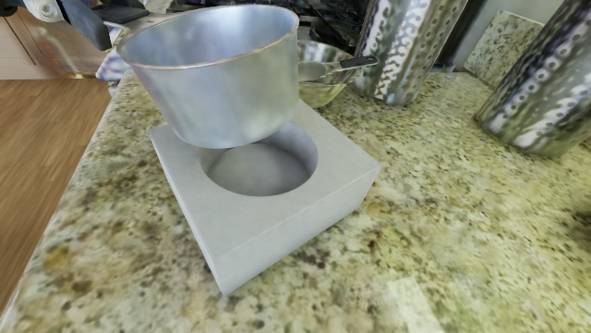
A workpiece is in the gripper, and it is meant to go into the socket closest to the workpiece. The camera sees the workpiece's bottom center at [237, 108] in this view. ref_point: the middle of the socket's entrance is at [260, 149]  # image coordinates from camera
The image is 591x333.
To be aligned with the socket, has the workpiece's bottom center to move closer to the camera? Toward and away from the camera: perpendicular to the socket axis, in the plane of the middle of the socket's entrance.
Yes
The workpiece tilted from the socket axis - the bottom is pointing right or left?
Right
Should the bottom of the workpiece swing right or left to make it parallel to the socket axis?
Left
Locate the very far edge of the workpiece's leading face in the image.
[238, 79]
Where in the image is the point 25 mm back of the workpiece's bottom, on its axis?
[225, 69]
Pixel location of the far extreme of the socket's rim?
[258, 115]
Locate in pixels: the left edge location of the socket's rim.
[198, 149]
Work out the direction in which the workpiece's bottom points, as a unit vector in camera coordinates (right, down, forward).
[0.09, 0.68, 0.72]
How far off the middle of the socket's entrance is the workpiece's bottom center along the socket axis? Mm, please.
28.7 mm
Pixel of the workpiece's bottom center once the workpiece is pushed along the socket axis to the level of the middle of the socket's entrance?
[239, 142]
